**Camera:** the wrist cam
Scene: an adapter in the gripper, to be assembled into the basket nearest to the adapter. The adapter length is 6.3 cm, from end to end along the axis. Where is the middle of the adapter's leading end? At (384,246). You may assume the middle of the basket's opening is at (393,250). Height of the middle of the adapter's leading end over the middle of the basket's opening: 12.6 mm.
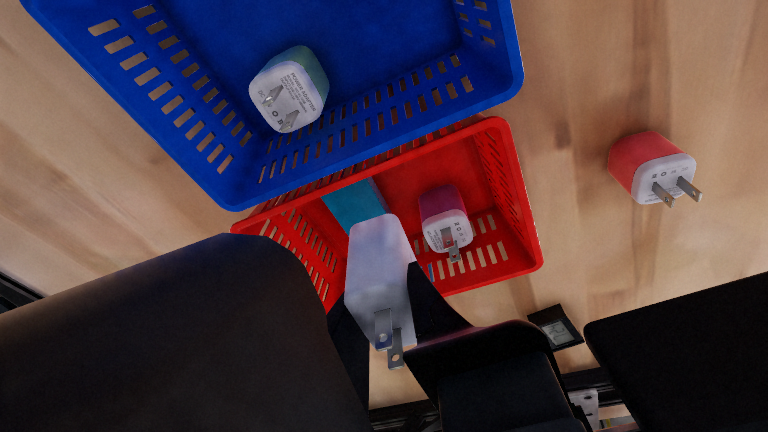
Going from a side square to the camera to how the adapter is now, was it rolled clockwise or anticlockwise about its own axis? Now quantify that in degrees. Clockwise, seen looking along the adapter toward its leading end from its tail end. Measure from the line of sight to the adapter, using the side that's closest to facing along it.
anticlockwise, 18 deg
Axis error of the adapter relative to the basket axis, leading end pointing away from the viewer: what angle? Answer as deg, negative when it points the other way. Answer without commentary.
5
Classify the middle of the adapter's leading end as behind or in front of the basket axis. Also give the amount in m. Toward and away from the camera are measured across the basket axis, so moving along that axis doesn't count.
in front, 0.0164 m
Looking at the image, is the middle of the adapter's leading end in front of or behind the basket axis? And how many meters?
in front, 0.0164 m
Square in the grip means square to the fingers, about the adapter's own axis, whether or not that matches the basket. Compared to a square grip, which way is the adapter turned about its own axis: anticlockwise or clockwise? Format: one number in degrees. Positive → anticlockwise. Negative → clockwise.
-5
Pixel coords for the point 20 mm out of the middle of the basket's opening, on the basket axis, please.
(394,278)
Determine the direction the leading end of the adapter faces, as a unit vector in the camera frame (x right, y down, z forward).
[-0.03, -0.57, 0.82]
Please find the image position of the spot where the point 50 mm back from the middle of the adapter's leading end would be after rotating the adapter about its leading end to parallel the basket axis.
(385,335)
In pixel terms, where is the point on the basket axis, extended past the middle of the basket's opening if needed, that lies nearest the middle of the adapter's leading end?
(394,267)
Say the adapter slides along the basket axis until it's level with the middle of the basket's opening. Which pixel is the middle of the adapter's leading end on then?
(384,229)
